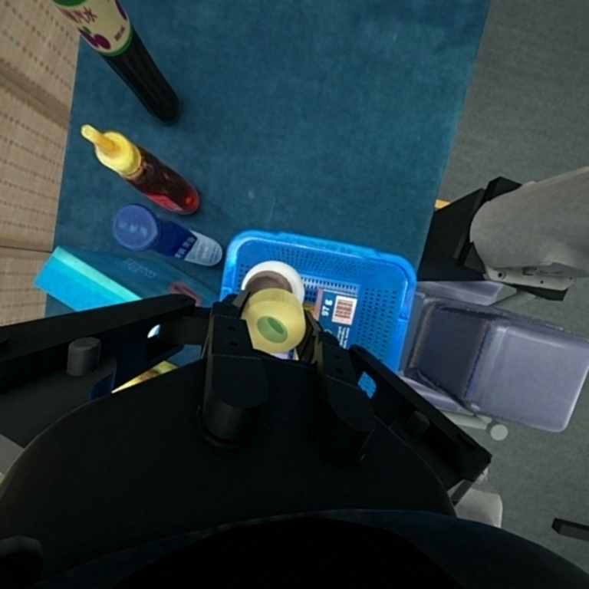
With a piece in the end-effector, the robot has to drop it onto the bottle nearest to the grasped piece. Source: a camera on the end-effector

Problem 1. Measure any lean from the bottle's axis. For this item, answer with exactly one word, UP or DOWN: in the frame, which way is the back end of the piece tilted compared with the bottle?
DOWN

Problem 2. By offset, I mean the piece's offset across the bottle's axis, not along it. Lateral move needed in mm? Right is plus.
-8.6 mm

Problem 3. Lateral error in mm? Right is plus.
8.6 mm

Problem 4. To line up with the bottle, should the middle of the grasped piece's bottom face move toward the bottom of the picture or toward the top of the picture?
Up

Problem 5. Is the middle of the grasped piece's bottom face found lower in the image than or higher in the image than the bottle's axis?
Lower

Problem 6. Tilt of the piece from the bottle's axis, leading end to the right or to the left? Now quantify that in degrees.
Left, 2 degrees
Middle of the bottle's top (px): (265, 296)
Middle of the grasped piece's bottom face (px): (274, 313)
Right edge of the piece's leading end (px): (303, 313)
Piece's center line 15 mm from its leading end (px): (272, 327)
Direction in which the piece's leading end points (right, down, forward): [-0.04, -0.46, 0.89]

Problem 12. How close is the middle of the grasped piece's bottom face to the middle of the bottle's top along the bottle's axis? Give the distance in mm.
Can't tell exactly when looking along the axis: about 10 to 26 mm. A look from the side would settle it.
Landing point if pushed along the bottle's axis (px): (276, 310)
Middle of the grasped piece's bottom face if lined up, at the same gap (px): (261, 298)
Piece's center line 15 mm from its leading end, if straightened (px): (271, 318)
